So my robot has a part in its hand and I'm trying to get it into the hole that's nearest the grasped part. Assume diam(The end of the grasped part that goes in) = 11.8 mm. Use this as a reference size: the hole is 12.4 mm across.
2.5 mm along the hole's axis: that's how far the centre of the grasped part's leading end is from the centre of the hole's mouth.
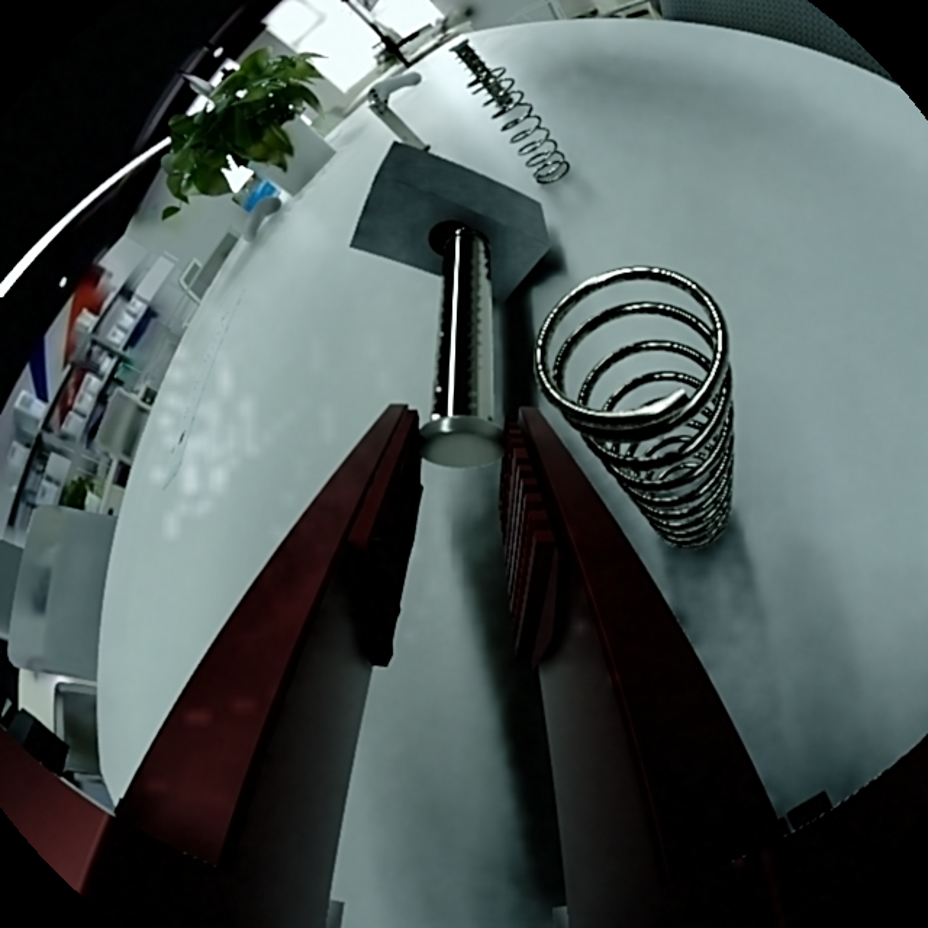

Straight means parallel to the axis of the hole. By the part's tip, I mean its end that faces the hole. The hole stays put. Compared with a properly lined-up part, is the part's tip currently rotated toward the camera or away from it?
The tip is rotated 2° toward the camera.
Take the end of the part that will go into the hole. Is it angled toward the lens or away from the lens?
Toward the lens
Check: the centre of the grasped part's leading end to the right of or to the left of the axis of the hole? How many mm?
4.2 mm right
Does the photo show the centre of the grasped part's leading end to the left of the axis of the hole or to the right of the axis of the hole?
right
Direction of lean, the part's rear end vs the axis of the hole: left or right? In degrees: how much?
1° right
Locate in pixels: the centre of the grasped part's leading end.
(467, 245)
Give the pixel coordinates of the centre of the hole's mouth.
(451, 239)
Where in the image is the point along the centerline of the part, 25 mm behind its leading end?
(465, 311)
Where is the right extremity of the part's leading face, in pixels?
(489, 247)
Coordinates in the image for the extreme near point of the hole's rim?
(452, 220)
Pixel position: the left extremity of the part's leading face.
(444, 244)
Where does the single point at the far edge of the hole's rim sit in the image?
(450, 257)
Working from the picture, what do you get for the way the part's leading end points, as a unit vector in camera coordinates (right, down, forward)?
[0.02, -0.93, 0.37]
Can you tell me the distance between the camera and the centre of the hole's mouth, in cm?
11.2 cm
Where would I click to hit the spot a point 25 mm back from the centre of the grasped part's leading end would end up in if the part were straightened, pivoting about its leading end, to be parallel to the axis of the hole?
(463, 307)
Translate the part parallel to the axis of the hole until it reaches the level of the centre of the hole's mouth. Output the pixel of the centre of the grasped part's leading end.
(467, 240)
